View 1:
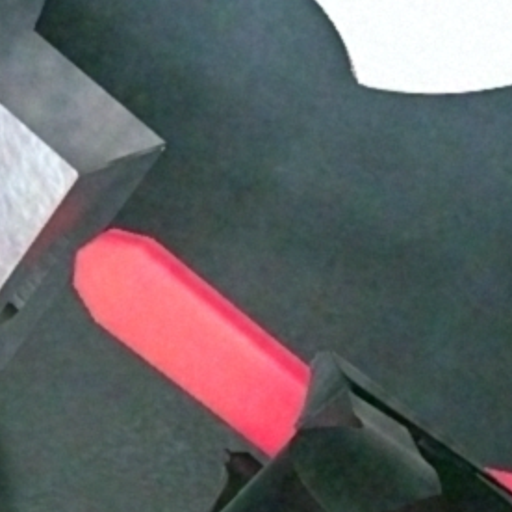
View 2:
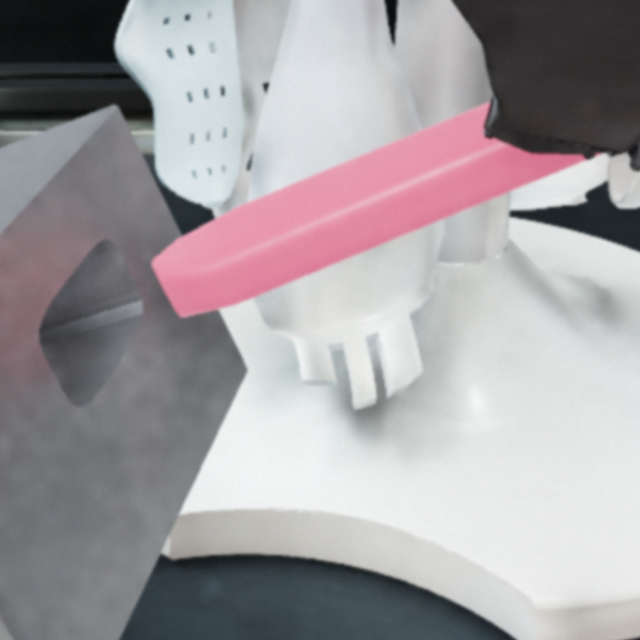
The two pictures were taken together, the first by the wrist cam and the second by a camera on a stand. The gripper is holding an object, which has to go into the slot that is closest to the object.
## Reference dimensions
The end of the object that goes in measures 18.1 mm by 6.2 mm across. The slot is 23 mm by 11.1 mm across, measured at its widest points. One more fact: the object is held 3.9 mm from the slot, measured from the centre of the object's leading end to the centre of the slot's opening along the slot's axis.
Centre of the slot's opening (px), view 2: (94, 320)

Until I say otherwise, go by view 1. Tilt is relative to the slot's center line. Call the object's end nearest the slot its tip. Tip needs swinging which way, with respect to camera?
Toward the camera.

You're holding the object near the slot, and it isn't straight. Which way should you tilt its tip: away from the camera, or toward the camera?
toward

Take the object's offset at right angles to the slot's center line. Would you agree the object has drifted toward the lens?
Yes
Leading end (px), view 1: (87, 246)
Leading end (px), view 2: (166, 280)
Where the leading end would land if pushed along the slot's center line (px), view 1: (71, 232)

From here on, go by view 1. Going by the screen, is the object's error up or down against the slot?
The error is up on the screen.
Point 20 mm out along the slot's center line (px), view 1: (114, 354)
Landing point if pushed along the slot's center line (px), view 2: (136, 290)
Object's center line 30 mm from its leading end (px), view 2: (415, 185)
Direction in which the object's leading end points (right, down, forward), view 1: [-0.73, -0.62, 0.30]
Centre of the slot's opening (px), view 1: (34, 279)

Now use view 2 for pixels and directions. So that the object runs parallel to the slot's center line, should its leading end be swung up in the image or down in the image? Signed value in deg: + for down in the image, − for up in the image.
-3.1

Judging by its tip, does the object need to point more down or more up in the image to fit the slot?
up
